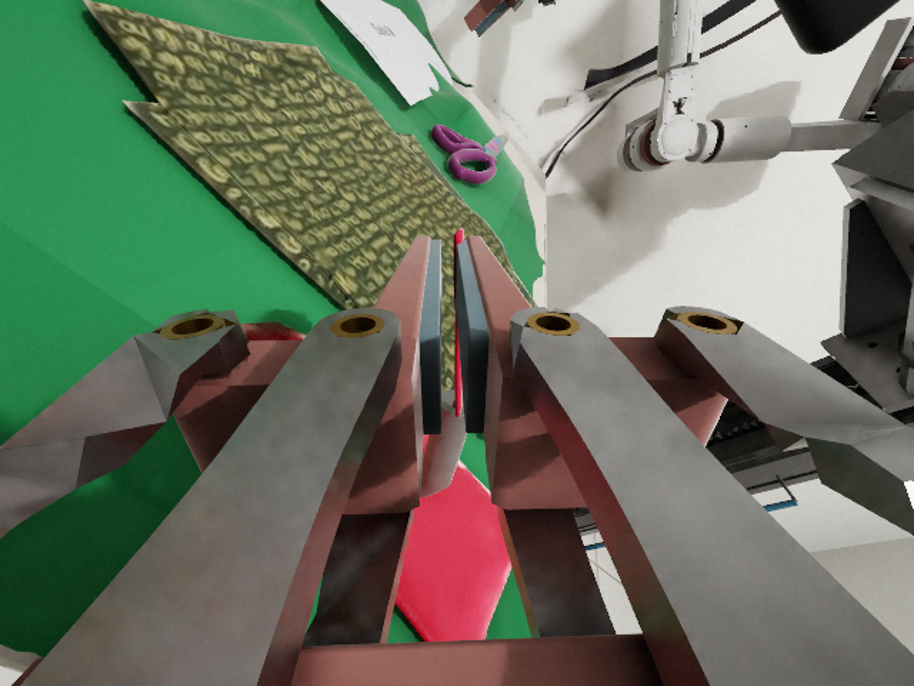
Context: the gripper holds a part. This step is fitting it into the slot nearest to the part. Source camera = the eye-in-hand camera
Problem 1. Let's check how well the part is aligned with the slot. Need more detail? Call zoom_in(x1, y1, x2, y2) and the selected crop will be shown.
zoom_in(410, 300, 560, 450)
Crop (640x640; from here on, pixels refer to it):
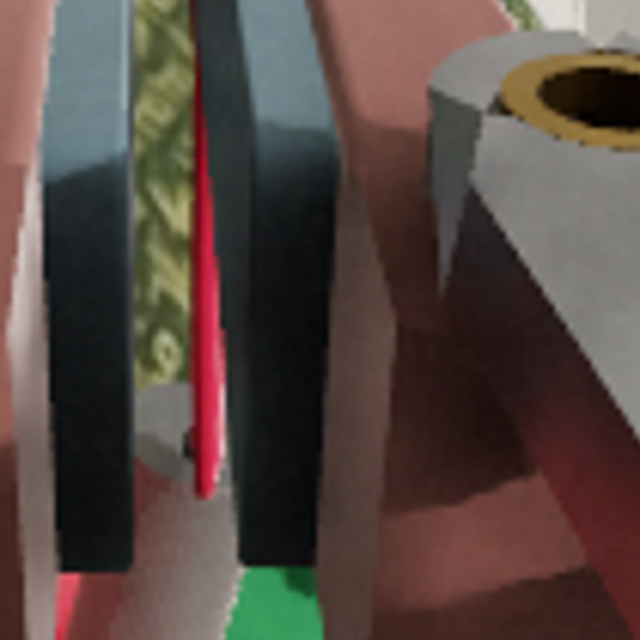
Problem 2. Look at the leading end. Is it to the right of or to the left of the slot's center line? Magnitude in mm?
Right, 1.8 mm
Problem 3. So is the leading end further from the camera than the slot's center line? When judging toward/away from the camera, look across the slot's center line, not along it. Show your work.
Leading end at [208, 480], slot at [201, 433]
Gap along the axis ≈ 1.7 mm
Pushed straight in, it lands at [204, 495]
Its miss has a component of 58.8 px nearer to the camera
Scale that way ≈ 7.46 px/mm
Offset = 58.8 / 7.46 = 7.9 mm
=> No
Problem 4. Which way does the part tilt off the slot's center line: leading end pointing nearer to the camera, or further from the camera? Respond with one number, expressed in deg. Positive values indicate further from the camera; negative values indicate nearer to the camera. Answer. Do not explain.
-4
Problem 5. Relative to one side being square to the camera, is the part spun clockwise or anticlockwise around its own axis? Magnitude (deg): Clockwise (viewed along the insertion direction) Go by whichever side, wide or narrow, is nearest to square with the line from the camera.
Can't tell exactly from this view: probably between 31° clockwise and 3° clockwise. I'd look again from closer, or from another side.
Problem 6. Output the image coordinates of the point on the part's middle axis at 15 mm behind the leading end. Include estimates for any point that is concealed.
[209, 322]
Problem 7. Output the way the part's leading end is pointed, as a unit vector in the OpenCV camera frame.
[0.00, 0.91, 0.41]
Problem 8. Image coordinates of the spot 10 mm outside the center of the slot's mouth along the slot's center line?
[227, 342]
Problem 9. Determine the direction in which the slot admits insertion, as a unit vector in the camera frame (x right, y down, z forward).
[-0.22, 0.85, 0.48]
